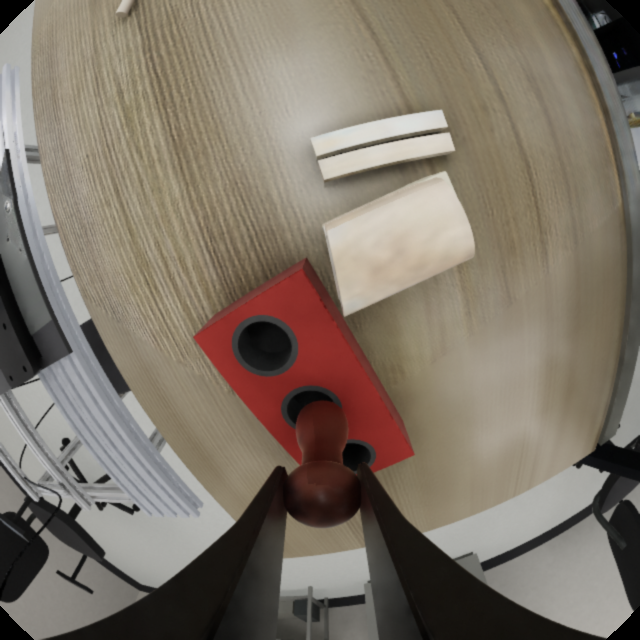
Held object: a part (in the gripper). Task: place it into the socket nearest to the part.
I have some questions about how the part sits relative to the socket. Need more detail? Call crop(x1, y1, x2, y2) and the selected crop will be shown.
crop(220, 310, 470, 560)
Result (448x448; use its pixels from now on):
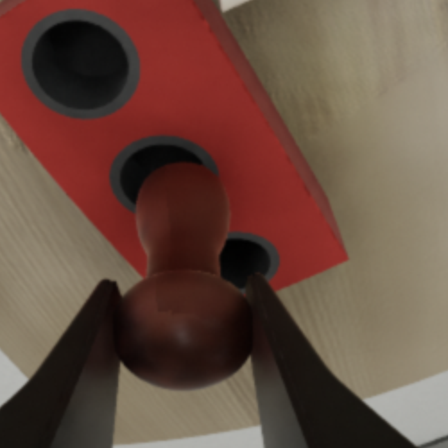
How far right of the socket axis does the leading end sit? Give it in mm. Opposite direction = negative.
5
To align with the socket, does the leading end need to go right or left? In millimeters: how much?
Left, 5 mm
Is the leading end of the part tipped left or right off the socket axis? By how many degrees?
0°
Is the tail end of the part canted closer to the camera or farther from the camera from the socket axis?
Closer
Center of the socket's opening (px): [164, 180]
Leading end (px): [182, 198]
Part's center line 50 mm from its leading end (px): [183, 338]
